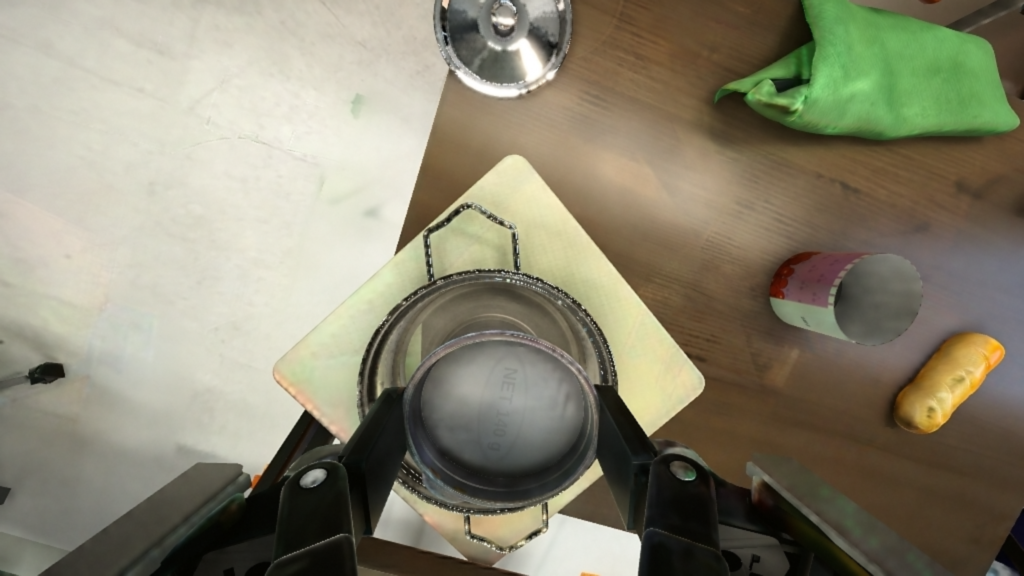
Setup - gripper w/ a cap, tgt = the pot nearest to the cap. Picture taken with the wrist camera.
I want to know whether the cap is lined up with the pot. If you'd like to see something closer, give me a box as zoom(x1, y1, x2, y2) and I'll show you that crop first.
zoom(180, 36, 720, 576)
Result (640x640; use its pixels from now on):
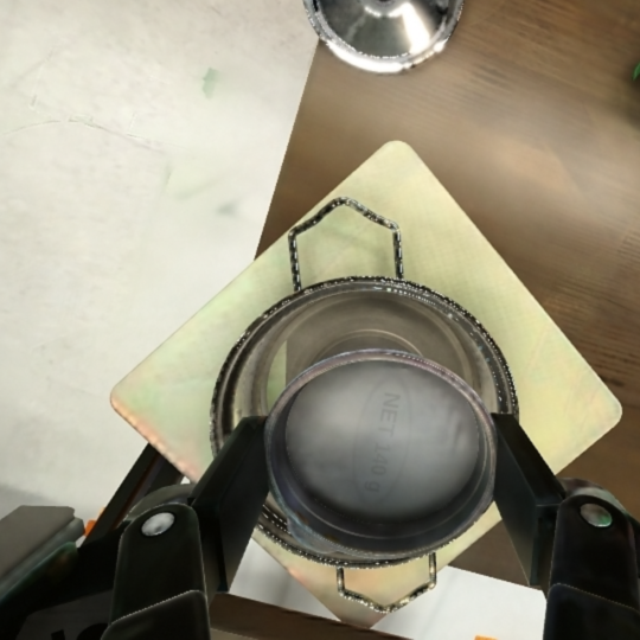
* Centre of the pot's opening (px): [367, 429]
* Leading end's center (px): [381, 443]
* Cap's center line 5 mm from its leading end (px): [380, 454]
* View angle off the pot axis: 25.9°
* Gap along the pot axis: 10 mm
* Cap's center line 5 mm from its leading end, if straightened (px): [382, 452]
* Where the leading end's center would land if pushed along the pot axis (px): [380, 428]
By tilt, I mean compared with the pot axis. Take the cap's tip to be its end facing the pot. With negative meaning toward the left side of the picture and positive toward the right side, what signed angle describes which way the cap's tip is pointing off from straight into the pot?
+5.3°
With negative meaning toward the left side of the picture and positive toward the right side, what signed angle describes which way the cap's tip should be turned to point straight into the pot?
-5.3°
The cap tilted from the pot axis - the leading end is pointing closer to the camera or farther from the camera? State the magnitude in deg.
7.0° closer
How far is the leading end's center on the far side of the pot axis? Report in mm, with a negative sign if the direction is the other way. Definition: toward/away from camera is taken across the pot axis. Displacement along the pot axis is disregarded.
0
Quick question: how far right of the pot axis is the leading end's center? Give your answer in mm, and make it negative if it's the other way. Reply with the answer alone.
4
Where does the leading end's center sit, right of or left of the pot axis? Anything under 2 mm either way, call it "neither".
Right
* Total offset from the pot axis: 4 mm
